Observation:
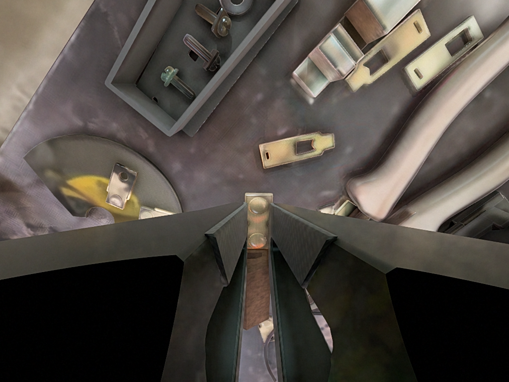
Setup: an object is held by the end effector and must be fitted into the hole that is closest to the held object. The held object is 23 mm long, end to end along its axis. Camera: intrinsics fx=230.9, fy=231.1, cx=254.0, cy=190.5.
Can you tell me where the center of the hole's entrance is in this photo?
(247, 255)
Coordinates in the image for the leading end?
(257, 248)
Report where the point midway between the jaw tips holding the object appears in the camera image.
(257, 219)
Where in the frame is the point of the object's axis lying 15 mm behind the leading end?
(258, 215)
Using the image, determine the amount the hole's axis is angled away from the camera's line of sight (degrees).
53 degrees
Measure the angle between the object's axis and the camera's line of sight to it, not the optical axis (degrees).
50 degrees
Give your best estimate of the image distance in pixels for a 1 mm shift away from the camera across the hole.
1.7
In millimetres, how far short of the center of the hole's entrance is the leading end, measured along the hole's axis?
1 mm
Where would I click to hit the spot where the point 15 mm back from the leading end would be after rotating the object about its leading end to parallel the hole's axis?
(257, 213)
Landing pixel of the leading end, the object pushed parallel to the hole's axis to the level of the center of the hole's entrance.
(257, 250)
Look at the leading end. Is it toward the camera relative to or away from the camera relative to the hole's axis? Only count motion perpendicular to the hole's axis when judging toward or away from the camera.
Away
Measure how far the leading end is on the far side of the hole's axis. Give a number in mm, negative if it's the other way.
3
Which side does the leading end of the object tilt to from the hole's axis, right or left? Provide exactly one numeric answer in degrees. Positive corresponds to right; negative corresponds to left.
-1
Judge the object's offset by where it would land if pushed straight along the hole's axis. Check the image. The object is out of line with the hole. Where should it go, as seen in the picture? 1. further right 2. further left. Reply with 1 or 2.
2
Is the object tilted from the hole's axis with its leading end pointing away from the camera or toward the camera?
Away
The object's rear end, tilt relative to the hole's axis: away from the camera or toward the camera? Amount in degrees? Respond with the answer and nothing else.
Toward, 5 degrees
